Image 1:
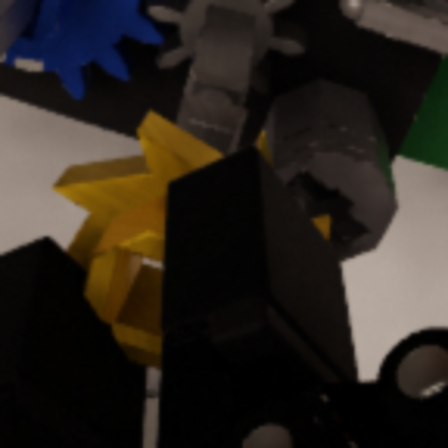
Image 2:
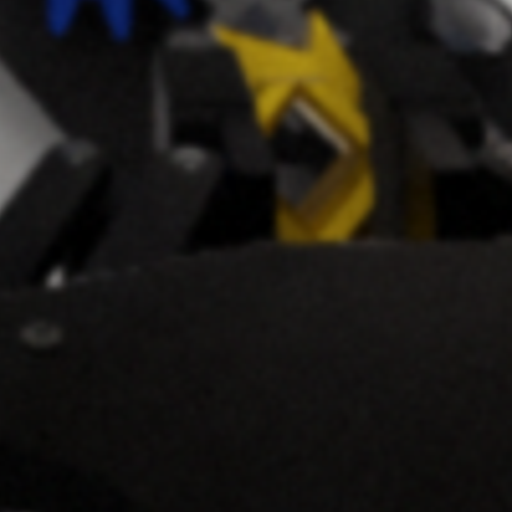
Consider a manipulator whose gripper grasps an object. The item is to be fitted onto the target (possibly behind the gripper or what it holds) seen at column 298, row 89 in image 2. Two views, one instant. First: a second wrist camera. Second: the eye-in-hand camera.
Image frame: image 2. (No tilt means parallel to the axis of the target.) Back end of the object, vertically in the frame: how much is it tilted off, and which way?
9°, up
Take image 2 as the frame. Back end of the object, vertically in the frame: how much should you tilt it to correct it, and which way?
9°, down
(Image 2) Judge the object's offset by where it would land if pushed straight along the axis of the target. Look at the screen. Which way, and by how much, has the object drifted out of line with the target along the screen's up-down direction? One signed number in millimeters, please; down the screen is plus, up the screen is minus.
+4.8 mm
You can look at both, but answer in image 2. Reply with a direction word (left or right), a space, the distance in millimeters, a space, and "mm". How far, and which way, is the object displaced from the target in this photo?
left 3.3 mm
